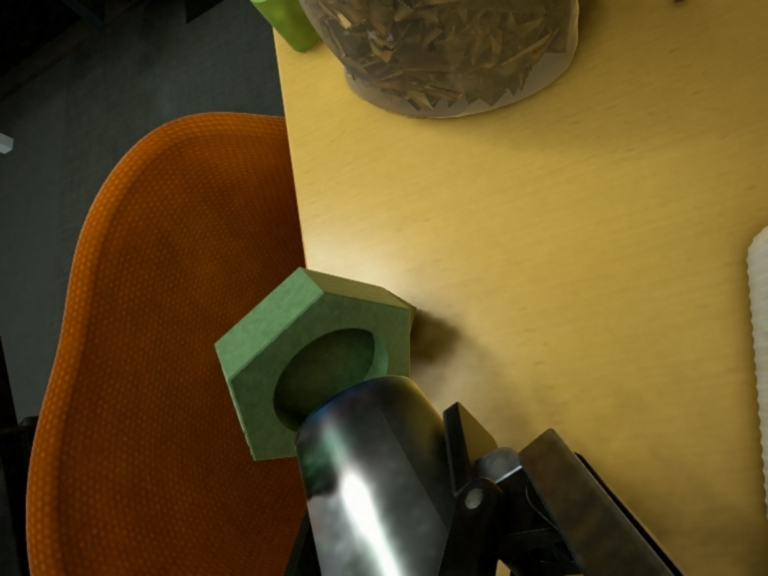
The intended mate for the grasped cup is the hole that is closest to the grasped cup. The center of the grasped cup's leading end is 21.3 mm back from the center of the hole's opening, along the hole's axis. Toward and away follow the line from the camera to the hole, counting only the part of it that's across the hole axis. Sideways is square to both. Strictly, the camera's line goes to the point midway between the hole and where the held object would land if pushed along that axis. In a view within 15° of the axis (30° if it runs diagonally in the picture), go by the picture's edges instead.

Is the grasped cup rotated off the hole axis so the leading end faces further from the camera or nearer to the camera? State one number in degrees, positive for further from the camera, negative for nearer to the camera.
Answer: -13

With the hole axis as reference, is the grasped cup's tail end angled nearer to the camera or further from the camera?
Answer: Further

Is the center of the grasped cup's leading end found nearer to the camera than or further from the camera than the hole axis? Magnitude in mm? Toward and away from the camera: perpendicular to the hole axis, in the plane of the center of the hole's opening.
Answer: 0.1 mm further

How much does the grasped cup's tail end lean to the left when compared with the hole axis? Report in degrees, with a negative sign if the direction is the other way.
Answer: 10
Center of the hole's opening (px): (335,382)
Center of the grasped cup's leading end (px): (357,414)
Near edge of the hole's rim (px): (307,344)
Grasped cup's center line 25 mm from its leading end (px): (384,473)
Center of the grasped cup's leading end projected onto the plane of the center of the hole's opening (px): (334,383)
